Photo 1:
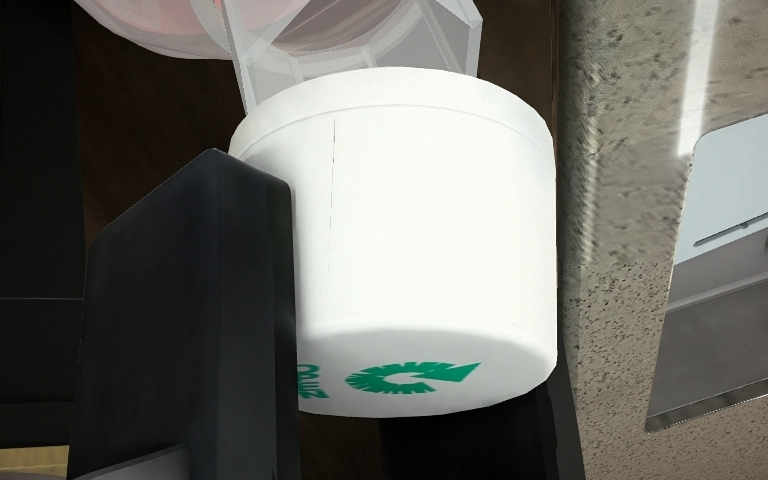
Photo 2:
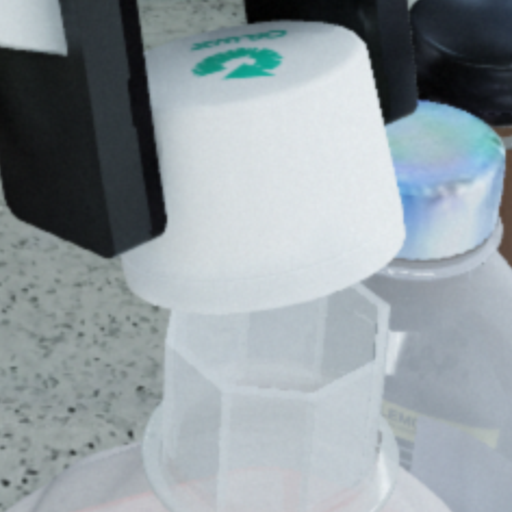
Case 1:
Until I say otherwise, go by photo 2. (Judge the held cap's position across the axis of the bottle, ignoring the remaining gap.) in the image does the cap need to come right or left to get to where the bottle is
right
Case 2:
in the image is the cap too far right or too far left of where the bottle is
too far left
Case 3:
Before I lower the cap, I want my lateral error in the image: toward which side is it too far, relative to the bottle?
The left.
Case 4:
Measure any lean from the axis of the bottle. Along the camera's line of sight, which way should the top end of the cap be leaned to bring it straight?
Toward the camera
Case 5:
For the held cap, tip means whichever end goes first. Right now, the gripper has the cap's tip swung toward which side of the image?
Right
